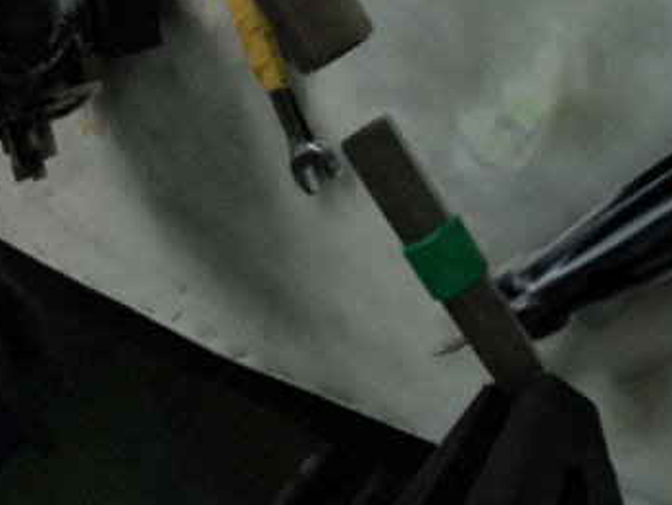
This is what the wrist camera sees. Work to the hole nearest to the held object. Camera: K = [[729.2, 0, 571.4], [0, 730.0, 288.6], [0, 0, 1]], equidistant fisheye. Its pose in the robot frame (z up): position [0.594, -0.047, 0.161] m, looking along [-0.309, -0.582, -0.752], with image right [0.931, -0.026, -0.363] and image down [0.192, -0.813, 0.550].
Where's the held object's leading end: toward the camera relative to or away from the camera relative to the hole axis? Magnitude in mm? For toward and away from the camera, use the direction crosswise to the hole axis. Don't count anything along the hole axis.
Hard to tell from this view: probably between 6.0 mm toward and 10.0 mm away. I'd look again from closer, or from another side.

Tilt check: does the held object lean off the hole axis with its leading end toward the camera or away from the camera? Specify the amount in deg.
0°

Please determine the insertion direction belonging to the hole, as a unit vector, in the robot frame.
[-0.50, 0.87, 0.02]

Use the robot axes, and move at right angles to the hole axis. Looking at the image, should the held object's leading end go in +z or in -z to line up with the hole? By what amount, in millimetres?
+z, 1.6 mm

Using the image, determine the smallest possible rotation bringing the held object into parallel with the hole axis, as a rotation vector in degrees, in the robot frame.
[1, 0, 1]

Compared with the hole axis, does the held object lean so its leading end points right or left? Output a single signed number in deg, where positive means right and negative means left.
1

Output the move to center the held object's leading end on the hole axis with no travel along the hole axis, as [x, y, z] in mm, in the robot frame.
[4.6, 2.6, 1.6]

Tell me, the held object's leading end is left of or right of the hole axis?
Left

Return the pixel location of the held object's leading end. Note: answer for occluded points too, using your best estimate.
(363, 127)

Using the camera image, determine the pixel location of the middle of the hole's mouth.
(340, 53)

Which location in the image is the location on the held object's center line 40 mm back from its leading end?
(500, 340)

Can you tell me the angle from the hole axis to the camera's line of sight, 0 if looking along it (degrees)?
86°

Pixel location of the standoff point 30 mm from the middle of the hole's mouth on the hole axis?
(451, 227)

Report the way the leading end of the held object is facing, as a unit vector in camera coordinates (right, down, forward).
[-0.48, -0.80, -0.36]
